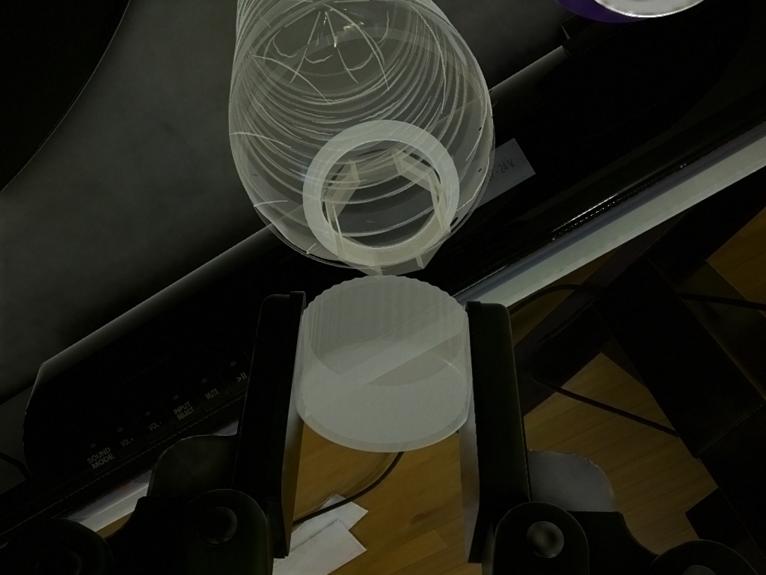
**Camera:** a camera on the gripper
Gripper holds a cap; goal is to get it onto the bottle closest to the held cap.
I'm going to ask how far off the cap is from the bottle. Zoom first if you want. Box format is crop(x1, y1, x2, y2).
crop(220, 100, 570, 450)
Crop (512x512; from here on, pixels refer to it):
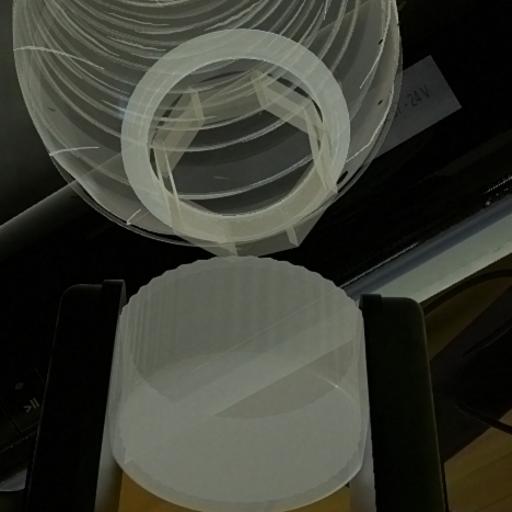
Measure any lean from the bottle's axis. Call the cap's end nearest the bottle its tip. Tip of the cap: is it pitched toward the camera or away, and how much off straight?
Toward, 11°
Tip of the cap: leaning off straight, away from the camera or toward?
Toward
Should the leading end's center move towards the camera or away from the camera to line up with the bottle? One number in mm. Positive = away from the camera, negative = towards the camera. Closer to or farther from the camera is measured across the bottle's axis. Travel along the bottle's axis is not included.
-5
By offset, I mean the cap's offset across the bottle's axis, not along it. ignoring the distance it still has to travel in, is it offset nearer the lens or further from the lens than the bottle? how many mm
further from the lens, 5 mm
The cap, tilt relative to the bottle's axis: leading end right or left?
right
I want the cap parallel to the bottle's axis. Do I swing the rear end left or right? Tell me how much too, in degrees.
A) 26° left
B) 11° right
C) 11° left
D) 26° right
B
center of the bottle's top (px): (248, 183)
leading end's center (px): (241, 347)
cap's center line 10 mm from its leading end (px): (240, 416)
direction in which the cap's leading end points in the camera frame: [0.02, -0.70, 0.71]
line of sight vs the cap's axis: 48°
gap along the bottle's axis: 27 mm
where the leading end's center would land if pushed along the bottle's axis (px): (214, 230)
